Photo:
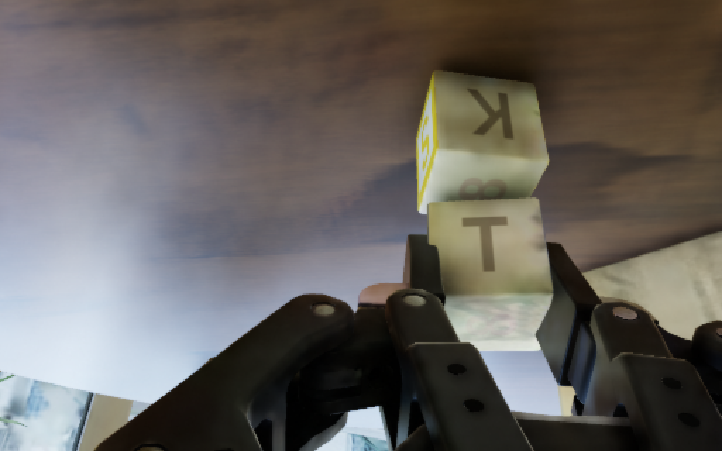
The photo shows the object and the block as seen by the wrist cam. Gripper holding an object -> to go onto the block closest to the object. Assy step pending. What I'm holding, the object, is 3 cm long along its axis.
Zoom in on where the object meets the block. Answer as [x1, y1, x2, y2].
[320, 60, 630, 370]
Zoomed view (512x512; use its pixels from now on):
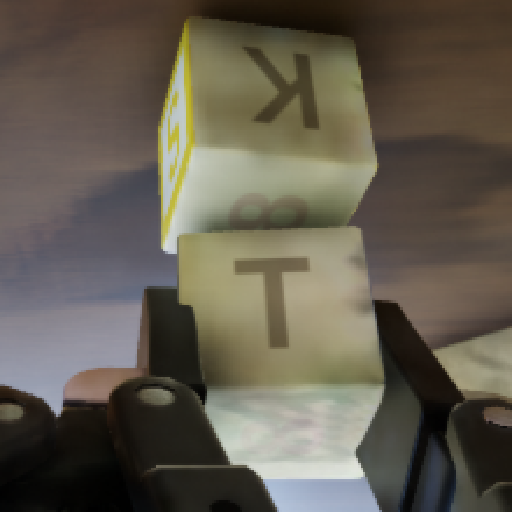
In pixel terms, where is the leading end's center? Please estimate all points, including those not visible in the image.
(264, 283)
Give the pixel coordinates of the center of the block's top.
(263, 214)
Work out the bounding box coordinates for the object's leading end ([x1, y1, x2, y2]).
[176, 223, 362, 334]
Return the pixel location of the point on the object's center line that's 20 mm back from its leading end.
(272, 380)
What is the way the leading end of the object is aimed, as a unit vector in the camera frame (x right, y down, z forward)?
[0.05, -0.78, 0.62]
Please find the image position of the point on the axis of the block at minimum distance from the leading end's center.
(264, 227)
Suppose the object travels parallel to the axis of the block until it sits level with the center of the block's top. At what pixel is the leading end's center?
(263, 270)
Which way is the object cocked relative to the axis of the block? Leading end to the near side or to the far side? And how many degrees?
Far side, 4°
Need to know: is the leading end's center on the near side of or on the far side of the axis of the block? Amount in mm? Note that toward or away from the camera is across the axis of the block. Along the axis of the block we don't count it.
Far side, 16.2 mm
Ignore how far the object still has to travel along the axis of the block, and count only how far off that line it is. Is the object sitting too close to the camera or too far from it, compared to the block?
Too far
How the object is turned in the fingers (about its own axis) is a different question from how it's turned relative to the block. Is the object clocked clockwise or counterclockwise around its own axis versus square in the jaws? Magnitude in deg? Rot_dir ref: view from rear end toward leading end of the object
Counterclockwise, 9°
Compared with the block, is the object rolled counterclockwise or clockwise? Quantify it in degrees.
Counterclockwise, 13°
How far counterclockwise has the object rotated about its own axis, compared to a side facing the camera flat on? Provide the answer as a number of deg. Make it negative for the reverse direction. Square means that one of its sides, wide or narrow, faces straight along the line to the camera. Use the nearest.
-5
